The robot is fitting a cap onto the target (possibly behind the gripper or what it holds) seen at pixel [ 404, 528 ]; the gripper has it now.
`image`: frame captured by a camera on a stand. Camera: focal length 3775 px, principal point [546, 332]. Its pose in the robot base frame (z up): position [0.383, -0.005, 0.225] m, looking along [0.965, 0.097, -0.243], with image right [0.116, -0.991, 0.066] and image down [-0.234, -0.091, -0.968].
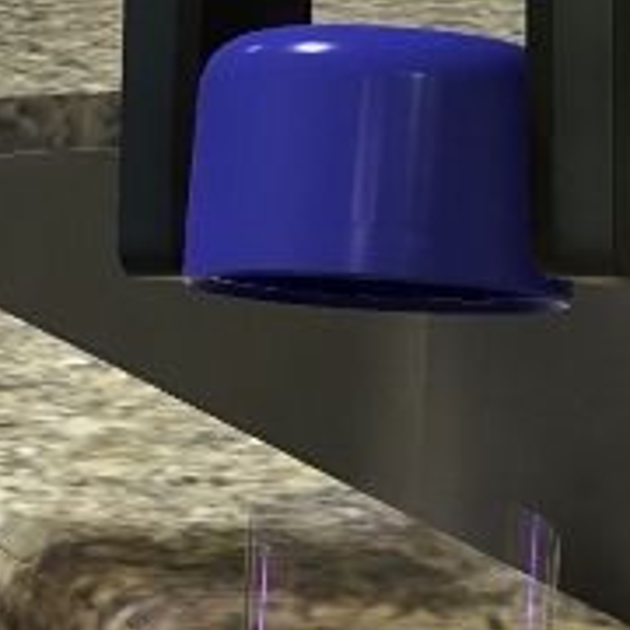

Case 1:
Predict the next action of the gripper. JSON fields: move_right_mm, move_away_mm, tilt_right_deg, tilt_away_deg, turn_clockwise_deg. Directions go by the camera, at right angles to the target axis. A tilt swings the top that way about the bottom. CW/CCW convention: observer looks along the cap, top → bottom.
{"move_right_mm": 3.1, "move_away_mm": -0.1, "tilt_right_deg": 0, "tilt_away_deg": -18, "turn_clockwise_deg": 0}
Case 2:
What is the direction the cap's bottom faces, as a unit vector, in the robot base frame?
[-0.31, -0.04, -0.95]
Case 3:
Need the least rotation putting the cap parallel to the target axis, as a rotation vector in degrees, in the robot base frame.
[3, -18, 0]
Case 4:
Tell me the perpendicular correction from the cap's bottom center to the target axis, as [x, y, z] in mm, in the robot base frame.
[0.4, -3.1, 0.0]
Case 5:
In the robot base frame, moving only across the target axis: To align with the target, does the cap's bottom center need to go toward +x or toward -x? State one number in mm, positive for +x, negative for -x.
0.4
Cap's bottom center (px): [378, 296]
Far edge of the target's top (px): [405, 483]
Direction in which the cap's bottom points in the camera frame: [-0.05, 1.00, -0.07]
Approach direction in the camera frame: [-0.07, 0.97, 0.24]
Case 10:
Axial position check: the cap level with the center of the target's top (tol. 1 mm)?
No
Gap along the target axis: 19.2 mm
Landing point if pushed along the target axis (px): [365, 525]
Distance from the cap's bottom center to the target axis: 3.1 mm
